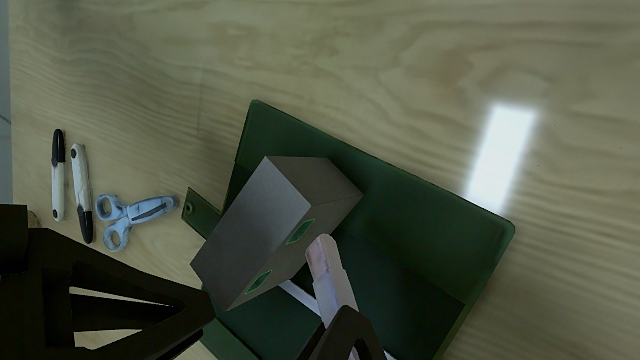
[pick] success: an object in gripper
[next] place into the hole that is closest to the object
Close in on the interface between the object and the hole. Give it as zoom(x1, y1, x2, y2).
zoom(240, 200, 390, 350)
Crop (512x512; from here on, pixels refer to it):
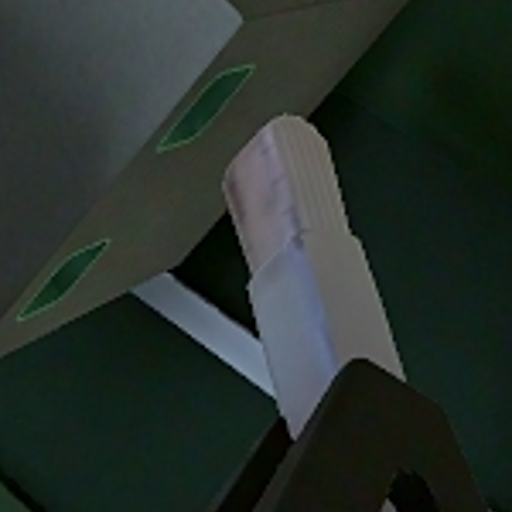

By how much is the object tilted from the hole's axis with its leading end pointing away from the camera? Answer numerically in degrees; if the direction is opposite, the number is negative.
+23

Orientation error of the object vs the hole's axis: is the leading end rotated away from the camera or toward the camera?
away

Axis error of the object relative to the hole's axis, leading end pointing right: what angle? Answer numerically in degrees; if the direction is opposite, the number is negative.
+22

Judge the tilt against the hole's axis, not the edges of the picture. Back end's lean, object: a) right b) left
b

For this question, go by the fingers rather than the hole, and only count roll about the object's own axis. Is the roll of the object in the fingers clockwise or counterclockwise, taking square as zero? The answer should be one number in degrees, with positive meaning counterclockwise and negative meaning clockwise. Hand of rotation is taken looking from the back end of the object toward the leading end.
+4

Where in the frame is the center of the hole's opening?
(206, 107)

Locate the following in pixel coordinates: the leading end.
(267, 141)

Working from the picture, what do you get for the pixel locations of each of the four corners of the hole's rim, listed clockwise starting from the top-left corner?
(215, 77), (255, 65), (197, 135), (155, 150)

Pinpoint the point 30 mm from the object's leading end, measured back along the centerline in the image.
(322, 329)

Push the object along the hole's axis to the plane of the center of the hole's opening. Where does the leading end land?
(224, 93)

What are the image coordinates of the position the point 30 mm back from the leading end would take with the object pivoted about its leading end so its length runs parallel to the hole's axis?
(407, 298)
